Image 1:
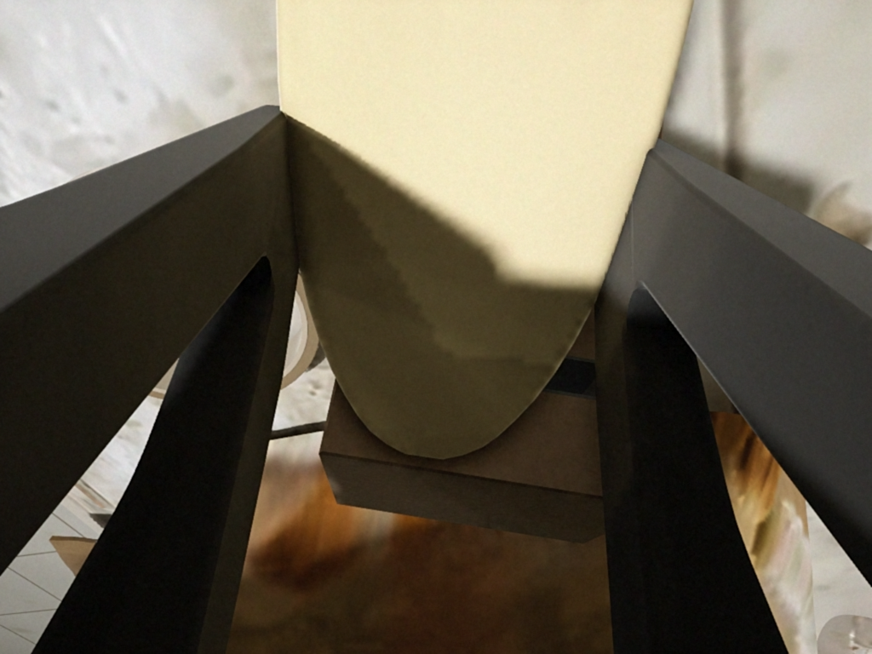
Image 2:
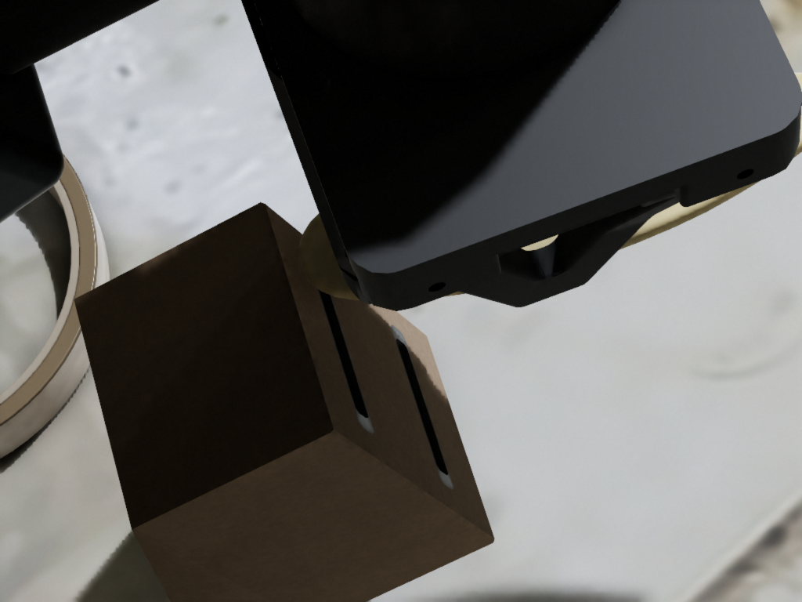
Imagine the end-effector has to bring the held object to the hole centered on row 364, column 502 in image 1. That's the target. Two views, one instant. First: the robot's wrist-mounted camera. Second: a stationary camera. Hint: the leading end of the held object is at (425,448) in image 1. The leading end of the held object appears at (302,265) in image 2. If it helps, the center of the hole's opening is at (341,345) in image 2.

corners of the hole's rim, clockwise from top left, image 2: (313,271), (326,281), (369,420), (356,411)
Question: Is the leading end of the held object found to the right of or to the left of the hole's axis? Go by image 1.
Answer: left
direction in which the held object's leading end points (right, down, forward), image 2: [-0.95, 0.31, -0.08]
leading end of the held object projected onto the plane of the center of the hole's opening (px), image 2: (289,272)
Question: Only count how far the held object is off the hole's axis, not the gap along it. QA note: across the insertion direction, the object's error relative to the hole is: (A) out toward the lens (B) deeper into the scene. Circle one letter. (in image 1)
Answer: A
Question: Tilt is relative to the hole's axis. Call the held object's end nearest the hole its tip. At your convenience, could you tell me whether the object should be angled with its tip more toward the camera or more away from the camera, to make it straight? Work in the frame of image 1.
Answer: Away
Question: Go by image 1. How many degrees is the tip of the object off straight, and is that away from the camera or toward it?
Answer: 20.3°, toward the camera
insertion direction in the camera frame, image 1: [-0.07, 0.41, 0.91]
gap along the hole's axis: 2.7 mm
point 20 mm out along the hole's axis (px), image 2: (436,297)
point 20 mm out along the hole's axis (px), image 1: (527,306)
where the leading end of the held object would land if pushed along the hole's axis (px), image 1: (424,453)
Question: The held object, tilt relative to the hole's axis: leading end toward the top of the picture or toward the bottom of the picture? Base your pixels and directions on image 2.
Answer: up
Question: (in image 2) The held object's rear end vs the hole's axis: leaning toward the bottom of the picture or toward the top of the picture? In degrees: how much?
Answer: down, 8.9 degrees
